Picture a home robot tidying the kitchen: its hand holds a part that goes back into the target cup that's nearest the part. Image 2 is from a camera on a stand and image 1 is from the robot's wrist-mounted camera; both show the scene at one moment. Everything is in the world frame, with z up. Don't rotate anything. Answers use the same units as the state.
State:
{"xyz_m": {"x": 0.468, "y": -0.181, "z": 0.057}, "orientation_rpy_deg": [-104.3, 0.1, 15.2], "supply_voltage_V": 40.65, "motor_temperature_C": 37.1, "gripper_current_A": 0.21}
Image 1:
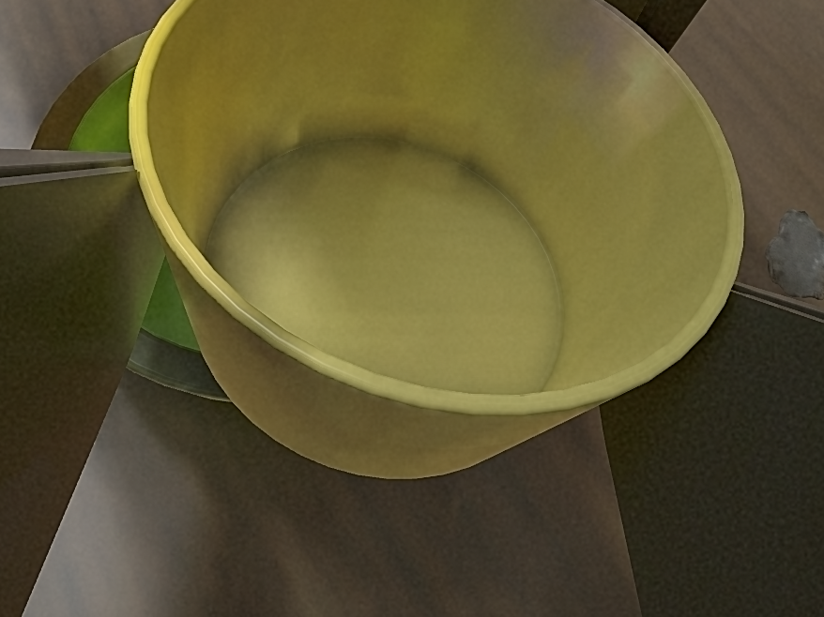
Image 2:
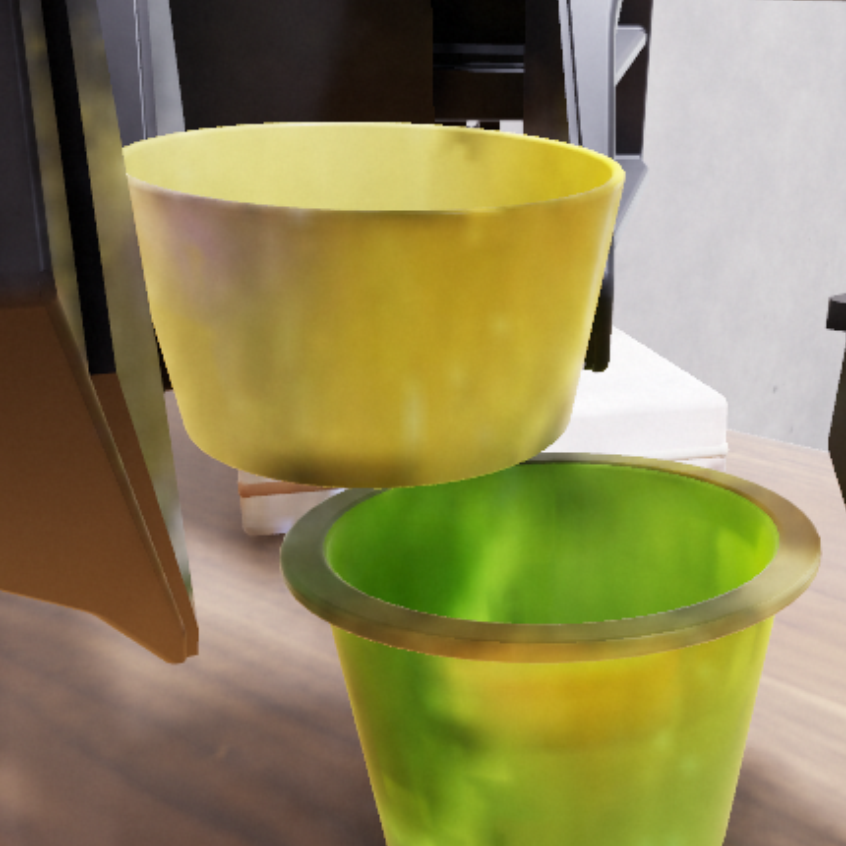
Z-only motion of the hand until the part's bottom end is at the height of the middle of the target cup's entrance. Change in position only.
{"x": 0.000, "y": 0.000, "z": -0.010}
